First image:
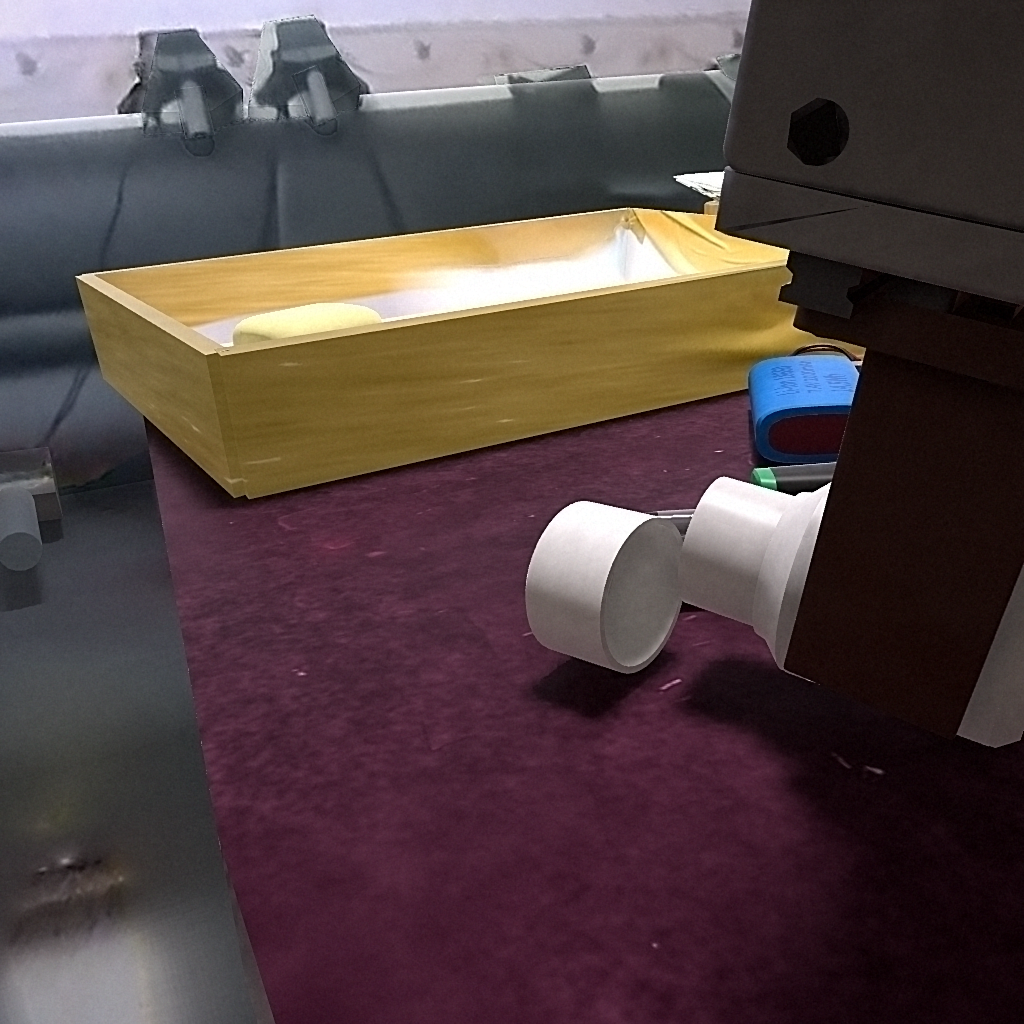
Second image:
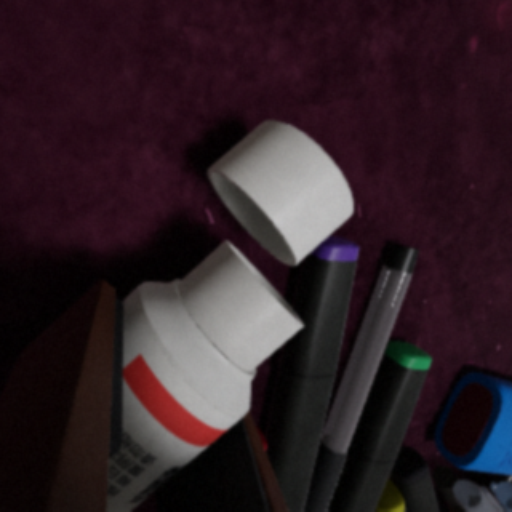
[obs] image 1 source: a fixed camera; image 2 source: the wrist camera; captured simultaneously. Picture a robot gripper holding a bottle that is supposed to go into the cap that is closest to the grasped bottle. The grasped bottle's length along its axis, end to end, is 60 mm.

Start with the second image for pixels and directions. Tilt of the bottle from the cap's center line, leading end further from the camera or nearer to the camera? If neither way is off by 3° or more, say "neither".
Nearer
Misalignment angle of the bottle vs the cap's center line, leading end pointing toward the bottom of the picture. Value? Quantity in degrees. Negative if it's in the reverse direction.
-1
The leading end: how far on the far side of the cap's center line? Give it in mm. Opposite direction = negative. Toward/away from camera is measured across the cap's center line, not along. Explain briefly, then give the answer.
The second image: leading end at (264, 281), cap at (249, 217)
The first image: leading end at (706, 540), cap at (645, 595)
Let g be the gap along the axis, d the offset away from the second image's camera, and s the offset downward in the second image
s ≈ 12.9 mm
In the second image it looks 6.9 mm out along the axis: 0.98 g + 0.2 d - 0.01 s = 6.9
In the first image it looks -13.1 mm across the axis (down is positive): 0.46 d - 0.89 s = -13.1
Solving: g = 7.9 mm, d = -3.5 mm
Answer: -3.5
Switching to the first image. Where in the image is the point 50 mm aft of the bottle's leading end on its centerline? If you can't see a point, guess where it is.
(986, 628)
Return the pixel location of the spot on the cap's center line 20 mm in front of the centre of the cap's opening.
(741, 621)
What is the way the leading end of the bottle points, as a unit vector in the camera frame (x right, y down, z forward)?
[-0.83, -0.28, 0.48]
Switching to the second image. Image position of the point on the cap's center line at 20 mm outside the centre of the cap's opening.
(185, 273)
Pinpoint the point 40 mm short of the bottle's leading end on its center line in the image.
(135, 394)
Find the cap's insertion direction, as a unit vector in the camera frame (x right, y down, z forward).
[0.76, -0.65, 0.06]
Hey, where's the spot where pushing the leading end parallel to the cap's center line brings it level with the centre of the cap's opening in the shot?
(290, 257)
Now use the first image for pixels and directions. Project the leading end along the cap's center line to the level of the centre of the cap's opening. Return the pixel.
(670, 532)
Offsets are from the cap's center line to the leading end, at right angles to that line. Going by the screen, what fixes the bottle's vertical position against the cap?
Bring it lower
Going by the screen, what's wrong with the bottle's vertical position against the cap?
It's high
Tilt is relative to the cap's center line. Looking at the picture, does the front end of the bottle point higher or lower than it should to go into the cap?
higher
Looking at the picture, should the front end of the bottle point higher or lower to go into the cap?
lower
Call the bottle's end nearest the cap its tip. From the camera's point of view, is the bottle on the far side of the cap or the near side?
The far side
